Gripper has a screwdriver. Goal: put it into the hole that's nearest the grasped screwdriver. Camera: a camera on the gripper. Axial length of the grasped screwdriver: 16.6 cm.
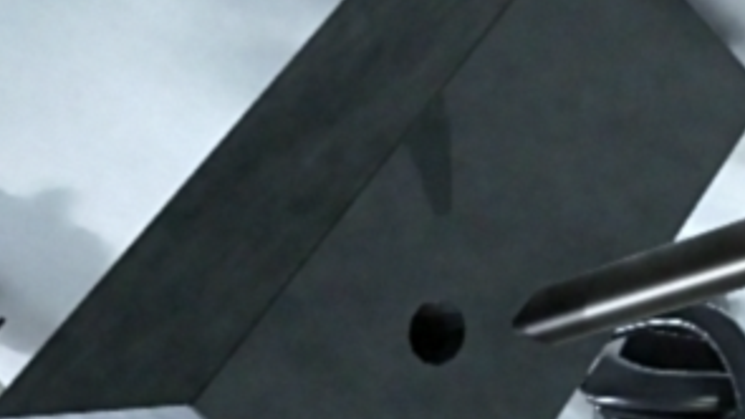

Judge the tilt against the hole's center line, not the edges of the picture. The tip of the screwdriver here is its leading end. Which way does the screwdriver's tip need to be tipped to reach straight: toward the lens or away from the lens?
Toward the lens, by 9°.
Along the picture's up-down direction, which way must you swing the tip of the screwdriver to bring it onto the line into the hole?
Upward
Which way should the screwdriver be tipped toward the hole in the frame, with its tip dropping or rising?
rising
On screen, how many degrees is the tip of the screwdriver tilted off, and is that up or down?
5°, down
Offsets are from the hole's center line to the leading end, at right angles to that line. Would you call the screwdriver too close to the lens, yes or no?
No
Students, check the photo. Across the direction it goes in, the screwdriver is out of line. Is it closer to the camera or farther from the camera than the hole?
Farther
